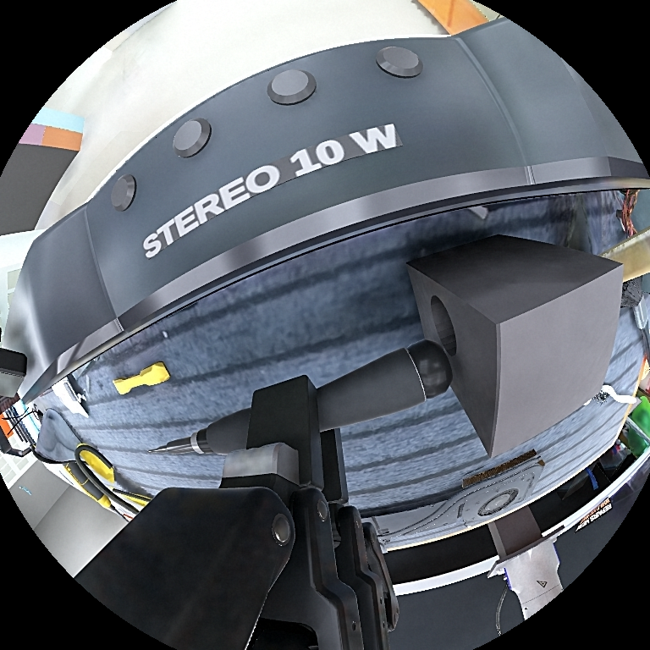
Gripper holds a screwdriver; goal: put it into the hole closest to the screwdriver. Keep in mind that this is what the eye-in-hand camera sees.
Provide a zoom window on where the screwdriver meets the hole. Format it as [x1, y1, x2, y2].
[270, 180, 540, 450]
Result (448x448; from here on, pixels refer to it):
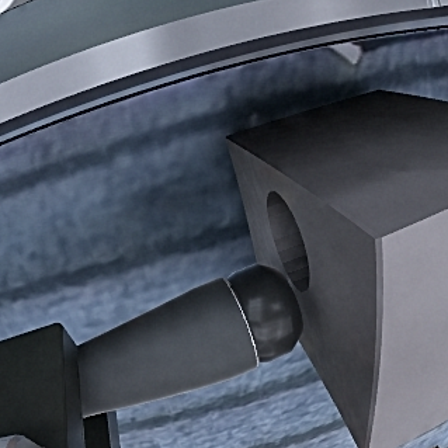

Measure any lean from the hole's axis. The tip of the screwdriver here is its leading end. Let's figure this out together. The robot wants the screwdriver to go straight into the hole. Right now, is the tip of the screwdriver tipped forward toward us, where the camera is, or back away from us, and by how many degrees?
Back away from us, 3 degrees.

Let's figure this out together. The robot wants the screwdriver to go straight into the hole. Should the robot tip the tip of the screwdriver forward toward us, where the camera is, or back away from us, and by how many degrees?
Forward toward us, 3 degrees.

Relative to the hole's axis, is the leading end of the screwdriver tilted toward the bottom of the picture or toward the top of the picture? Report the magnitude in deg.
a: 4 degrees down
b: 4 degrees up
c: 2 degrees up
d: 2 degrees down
b

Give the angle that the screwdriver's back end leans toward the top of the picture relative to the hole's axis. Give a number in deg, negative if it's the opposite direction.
-4

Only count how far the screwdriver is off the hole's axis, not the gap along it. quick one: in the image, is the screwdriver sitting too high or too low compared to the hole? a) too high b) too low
b

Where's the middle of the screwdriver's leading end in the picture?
(292, 298)

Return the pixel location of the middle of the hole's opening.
(287, 242)

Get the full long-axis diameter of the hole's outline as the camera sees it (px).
108

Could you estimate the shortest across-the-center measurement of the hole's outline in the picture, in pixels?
28

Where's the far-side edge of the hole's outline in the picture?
(276, 249)

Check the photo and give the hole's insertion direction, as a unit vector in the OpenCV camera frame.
[0.93, -0.31, -0.18]

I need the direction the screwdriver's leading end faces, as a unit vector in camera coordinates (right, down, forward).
[0.92, -0.38, -0.12]

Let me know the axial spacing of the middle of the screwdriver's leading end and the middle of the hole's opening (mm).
3.2

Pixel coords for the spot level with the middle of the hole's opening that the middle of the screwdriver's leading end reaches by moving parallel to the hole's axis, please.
(305, 293)

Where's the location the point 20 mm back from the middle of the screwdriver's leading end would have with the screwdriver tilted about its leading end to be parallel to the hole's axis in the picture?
(206, 328)

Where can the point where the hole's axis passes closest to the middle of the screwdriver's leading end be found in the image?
(274, 246)

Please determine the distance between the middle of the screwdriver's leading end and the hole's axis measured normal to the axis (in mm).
12.2
